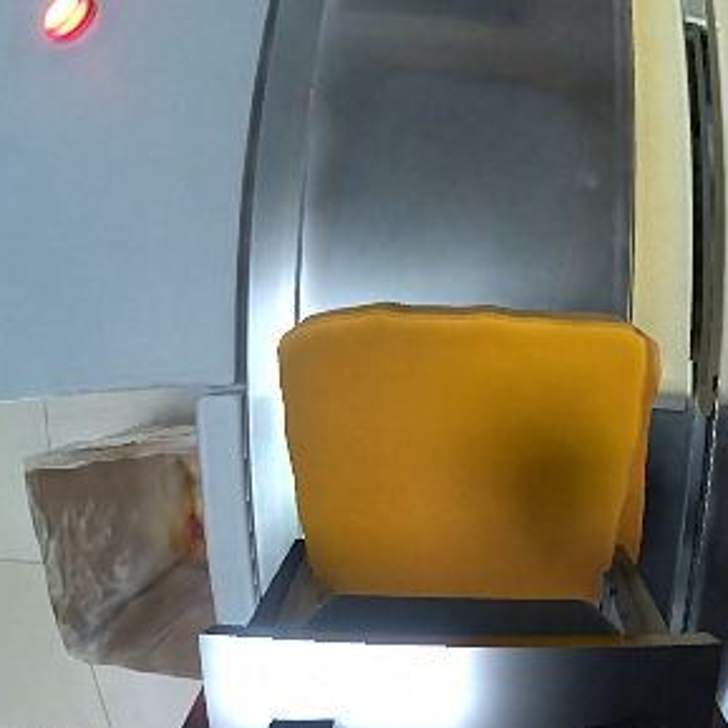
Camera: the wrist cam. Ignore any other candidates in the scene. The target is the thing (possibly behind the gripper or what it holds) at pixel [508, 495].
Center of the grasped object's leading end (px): (458, 489)
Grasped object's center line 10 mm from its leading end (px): (458, 511)
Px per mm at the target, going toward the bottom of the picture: 3.8

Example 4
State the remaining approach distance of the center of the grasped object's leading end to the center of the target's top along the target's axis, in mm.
Can't tell exactly when looking along the axis: about 17 to 32 mm. A side view would settle it.
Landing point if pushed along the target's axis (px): (460, 472)
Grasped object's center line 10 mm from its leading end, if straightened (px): (457, 500)

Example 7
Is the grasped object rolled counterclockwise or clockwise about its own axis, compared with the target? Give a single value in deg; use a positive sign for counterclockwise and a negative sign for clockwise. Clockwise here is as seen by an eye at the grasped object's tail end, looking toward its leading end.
+1

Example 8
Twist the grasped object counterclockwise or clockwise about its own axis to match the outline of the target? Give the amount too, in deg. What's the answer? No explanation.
1° clockwise

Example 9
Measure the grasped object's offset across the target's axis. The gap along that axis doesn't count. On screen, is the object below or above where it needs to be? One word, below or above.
above

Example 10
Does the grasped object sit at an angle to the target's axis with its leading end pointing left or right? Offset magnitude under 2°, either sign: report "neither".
neither

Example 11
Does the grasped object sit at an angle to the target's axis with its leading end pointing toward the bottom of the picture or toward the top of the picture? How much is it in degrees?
15° up
